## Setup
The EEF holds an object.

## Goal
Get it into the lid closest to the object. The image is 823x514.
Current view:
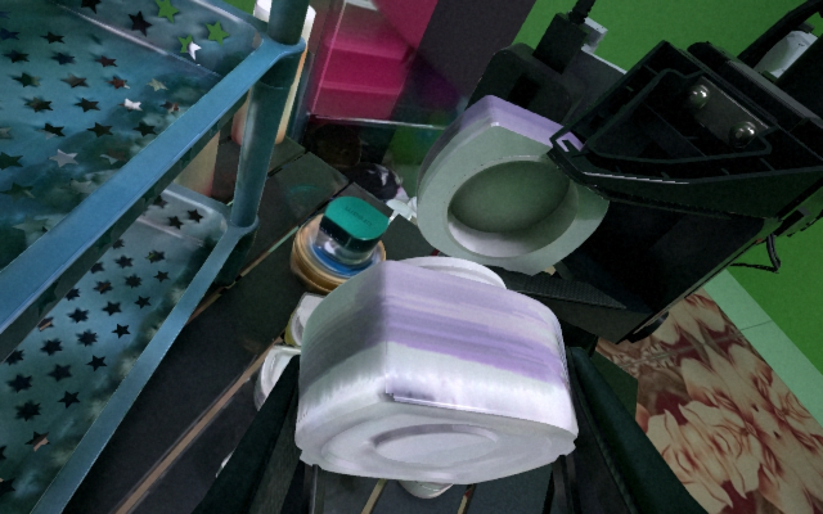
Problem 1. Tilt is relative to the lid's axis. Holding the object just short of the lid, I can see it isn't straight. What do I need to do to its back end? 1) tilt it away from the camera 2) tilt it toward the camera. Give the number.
2

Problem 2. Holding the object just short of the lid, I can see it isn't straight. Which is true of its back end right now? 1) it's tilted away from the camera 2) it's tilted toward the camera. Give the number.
1

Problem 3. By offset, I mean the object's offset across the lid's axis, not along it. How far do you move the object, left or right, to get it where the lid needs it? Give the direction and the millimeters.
24.0 mm right

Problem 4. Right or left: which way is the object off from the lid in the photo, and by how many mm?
Left, 24.0 mm

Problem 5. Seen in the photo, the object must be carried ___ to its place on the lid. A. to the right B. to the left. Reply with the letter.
A

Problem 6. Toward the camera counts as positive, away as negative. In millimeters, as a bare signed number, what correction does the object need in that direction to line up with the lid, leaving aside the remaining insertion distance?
-11.6
